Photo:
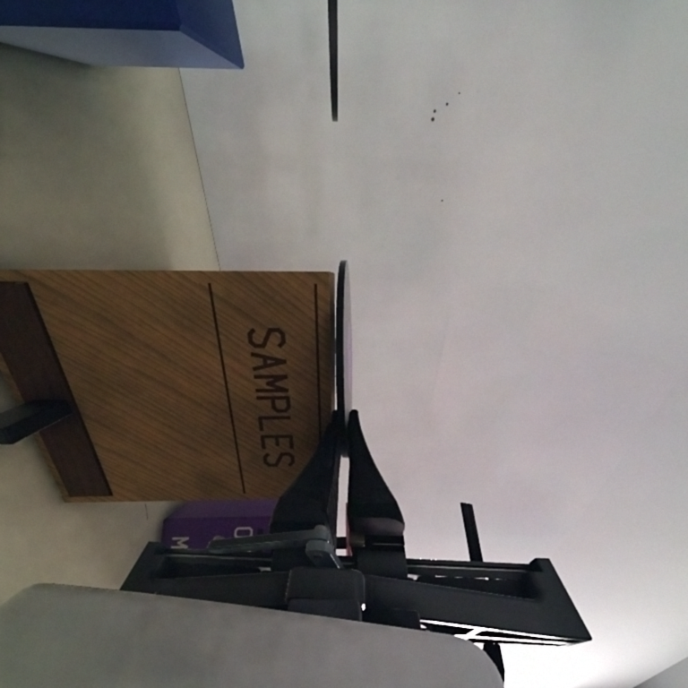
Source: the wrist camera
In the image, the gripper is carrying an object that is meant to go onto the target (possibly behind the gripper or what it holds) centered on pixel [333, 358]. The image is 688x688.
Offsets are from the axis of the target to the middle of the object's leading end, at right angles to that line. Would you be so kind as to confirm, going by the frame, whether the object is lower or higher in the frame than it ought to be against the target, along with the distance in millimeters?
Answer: Higher, 1.8 mm

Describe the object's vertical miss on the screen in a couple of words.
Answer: Too far up

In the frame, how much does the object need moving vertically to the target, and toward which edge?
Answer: 1.8 mm, toward the bottom edge

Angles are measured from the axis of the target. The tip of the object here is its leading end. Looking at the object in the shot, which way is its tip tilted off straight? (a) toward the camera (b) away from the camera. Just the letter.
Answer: b

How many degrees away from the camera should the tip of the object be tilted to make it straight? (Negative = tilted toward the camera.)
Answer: -5.1°
